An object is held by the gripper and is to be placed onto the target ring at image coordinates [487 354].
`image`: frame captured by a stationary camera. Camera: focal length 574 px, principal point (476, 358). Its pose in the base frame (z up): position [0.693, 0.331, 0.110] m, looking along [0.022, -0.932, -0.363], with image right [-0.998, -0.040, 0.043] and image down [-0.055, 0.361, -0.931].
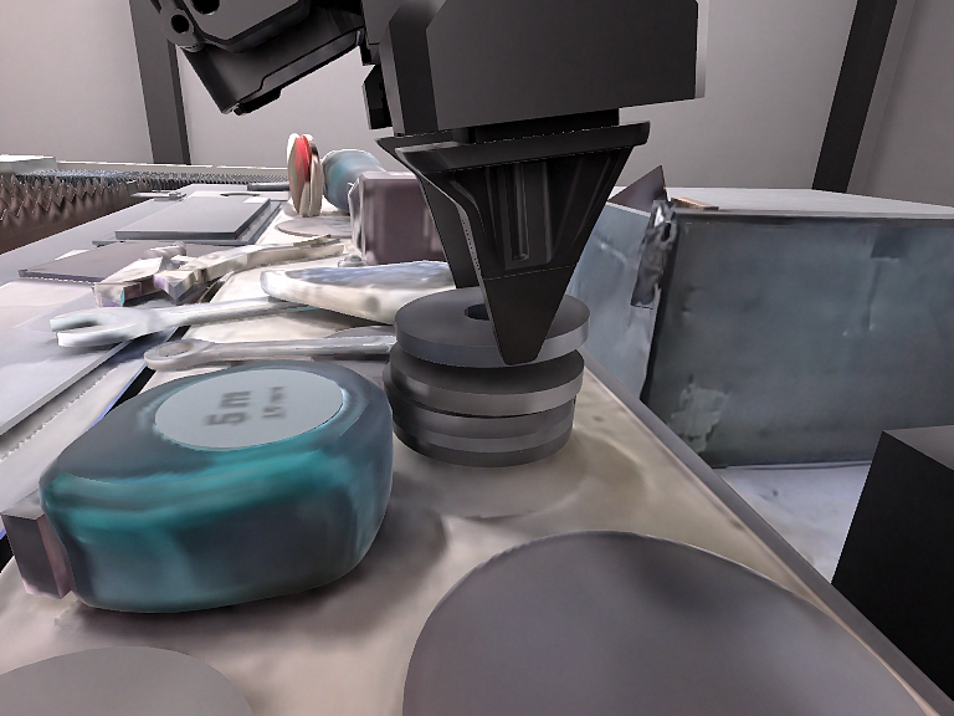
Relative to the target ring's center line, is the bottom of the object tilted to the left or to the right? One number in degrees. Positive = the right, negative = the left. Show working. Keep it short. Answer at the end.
Bottom at (492, 329)
10 mm back along its center line: (491, 305)
If it were straight, that would be at (493, 305)
The difference has a component of 2.1 px to the left
At about 2.62 px/mm, that's 2.1 / 2.62 = 0.8 mm
Its upper end leans asin(0.8 / 10) = 5° that way, so its bottom points to the right
Answer: +5
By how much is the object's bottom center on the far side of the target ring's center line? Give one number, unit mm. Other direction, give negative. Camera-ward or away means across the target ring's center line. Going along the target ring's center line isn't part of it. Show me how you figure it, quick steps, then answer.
Bottom at (492, 329), target ring at (487, 354)
Gap along the axis ≈ 7.9 mm
Pushed straight on, it lands at (491, 348)
Its miss has a component of 5.3 px further from the camera
Scale that way ≈ 0.9 px/mm
Offset = 5.3 / 0.9 = 5.9 mm
Answer: +5.9
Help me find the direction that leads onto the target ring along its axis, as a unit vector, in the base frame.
[0.00, 0.00, -1.00]
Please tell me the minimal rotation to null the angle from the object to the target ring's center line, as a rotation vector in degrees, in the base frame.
[1, -5, 0]
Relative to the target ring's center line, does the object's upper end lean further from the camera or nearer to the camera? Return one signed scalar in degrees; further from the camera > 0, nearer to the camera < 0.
-1
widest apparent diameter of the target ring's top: 195 px
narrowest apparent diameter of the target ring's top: 70 px
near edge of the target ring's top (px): (484, 395)
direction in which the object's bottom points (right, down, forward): [0.04, 0.92, 0.38]
